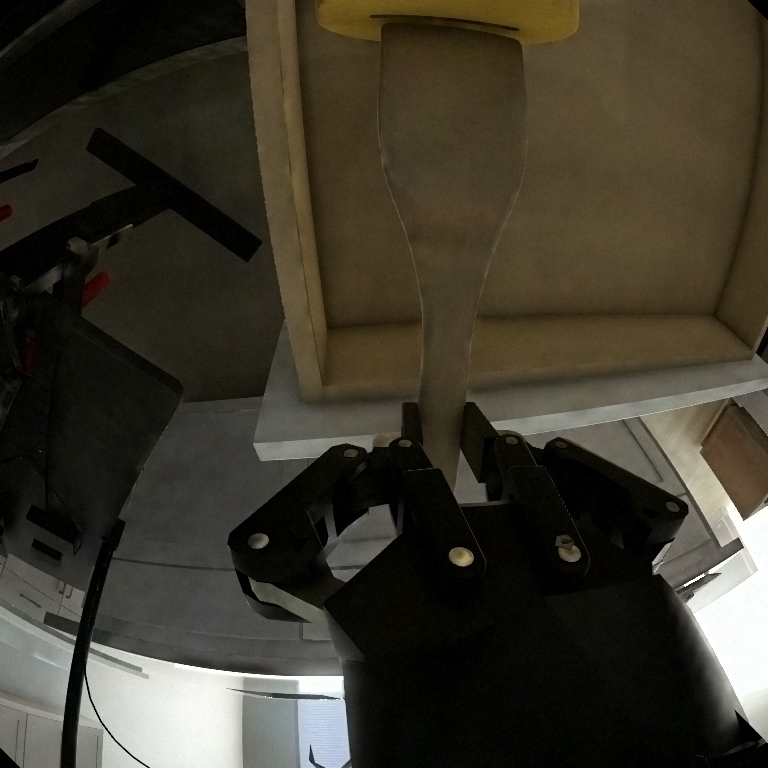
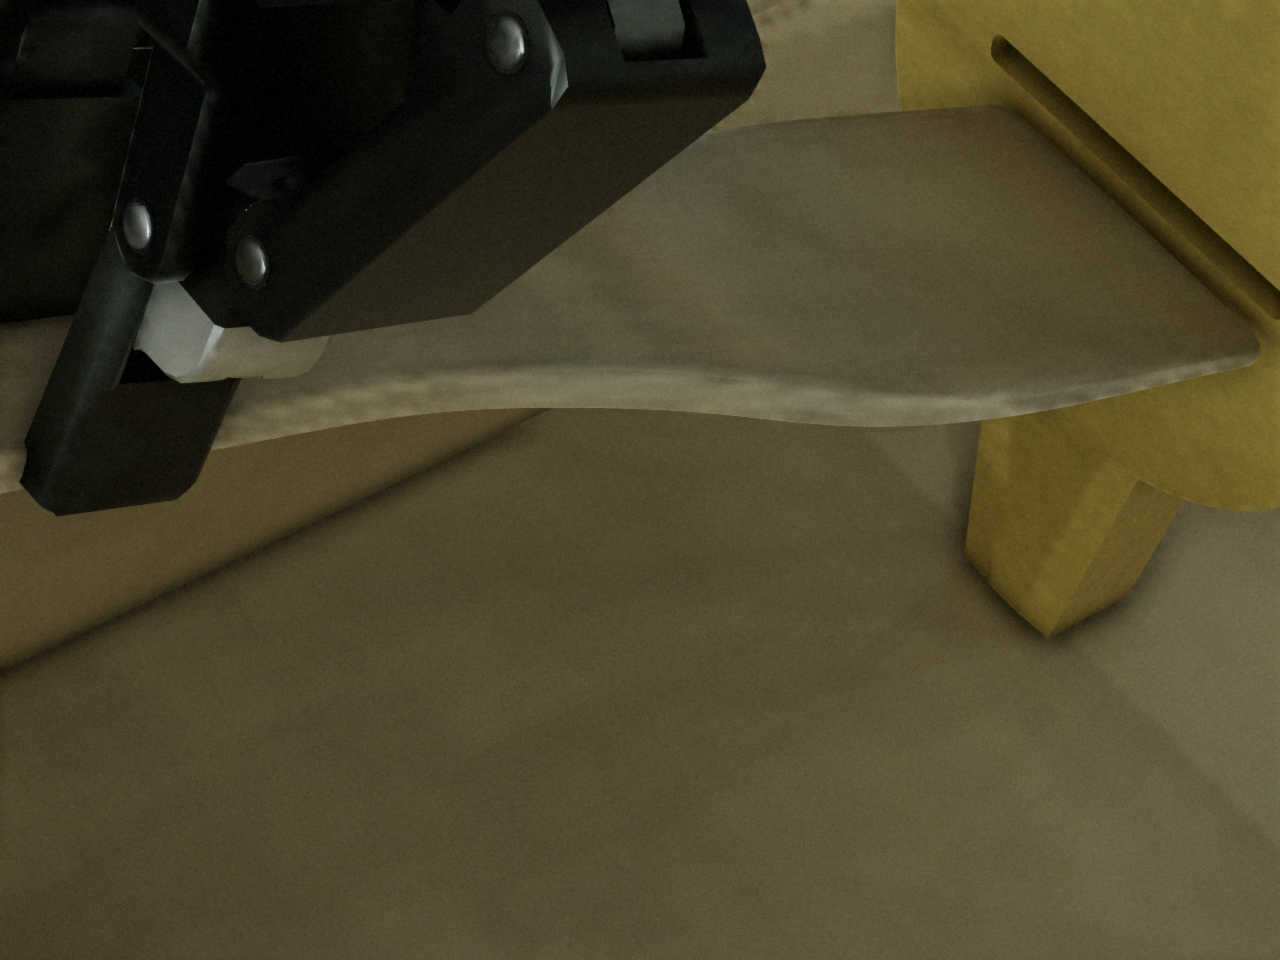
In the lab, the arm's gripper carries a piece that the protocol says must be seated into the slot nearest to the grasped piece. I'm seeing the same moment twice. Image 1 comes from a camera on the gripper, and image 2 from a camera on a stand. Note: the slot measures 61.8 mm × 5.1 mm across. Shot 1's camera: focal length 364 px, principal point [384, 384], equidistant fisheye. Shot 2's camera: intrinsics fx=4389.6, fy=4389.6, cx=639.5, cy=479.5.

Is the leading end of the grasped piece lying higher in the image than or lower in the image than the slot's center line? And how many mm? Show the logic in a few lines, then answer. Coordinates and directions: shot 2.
Leading end at [1135, 228], slot at [1134, 174]
Gap along the axis ≈ 1.6 mm
Pushed straight in, it lands at [1144, 224]
Its miss has a component of 49.8 px toward the bottom of the picture
Scale that way ≈ 7.12 px/mm
Offset = 49.8 / 7.12 = 7.0 mm
So: 7.0 mm lower
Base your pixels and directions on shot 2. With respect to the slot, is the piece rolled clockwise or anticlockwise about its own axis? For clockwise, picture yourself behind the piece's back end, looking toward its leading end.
Anticlockwise
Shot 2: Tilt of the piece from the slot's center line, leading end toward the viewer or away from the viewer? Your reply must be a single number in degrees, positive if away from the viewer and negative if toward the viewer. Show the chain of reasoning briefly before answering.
If it were straight, the piece would be seen about 53° from end-on
It's seen about 43° from end-on
Its back end leans 53 - 43 = 10° toward the viewer, so its leading end points away from the viewer
So: 10
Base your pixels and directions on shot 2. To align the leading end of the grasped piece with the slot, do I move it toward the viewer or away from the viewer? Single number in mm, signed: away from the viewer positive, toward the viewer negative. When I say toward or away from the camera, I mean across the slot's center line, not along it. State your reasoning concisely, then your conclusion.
Shot 2: leading end at [1135, 228], slot at [1134, 174]
Shot 1: leading end at [453, 27], slot at [447, 19]
Let g be the gap along the axis, d the offset away from shot 2's camera, and s the offset downward in shot 2
s ≈ 7.0 mm
In shot 2 it looks 3.1 mm out along the axis: 0.8 g + 0.6 d = 3.1
In shot 1 it looks 2.4 mm across the axis (right is positive): -0.74 d + 0.67 s = 2.4
Solving: g = 1.6 mm, d = 3.1 mm
So: -3.1
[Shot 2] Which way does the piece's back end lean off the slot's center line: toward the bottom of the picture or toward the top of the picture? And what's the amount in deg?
12° up
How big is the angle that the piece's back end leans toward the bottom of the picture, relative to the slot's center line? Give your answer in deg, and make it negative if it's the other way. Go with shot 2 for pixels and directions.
-12
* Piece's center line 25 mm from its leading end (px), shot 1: [454, 73]
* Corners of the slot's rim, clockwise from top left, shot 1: [369, 14], [521, 29], [516, 31], [369, 18]
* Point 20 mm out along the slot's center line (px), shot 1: [448, 61]
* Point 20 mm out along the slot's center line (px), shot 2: [1029, 224]
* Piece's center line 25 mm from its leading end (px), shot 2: [1010, 248]
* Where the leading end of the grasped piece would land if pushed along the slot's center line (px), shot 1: [453, 24]
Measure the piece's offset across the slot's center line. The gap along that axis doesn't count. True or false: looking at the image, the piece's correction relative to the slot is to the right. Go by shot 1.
False
